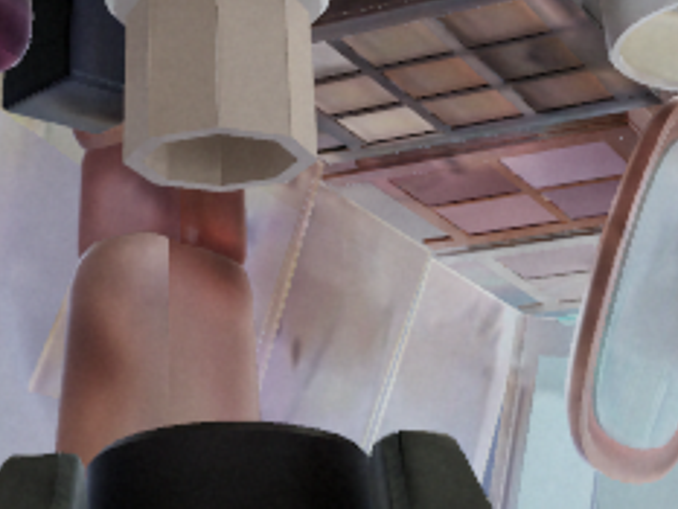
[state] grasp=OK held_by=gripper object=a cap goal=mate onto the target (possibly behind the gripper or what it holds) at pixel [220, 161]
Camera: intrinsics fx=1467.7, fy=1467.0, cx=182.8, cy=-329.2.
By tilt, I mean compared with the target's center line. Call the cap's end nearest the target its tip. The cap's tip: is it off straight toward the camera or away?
Away, by 6°.

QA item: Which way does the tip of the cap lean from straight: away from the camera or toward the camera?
The tip leans 6° away from the camera.

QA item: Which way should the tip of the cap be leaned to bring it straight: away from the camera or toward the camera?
The tip should be leaned 6° toward the camera.

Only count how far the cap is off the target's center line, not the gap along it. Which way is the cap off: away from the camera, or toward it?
toward

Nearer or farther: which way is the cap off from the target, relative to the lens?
Nearer

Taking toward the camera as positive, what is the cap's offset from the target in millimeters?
3.1 mm
